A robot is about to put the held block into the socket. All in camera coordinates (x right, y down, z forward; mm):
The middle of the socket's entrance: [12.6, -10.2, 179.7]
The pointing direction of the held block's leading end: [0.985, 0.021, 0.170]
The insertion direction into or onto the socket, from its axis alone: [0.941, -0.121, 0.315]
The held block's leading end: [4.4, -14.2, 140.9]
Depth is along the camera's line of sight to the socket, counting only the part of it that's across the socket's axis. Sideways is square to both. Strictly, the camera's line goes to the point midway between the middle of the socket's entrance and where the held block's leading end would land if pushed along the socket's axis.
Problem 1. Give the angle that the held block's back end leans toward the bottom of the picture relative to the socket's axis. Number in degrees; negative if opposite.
-8
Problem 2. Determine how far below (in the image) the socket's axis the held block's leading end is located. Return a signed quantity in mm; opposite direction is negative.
-7.5
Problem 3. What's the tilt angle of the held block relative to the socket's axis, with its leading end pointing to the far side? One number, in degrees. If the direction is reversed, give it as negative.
-9
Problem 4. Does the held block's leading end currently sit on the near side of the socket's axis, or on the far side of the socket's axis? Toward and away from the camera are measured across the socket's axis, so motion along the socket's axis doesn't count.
Near side
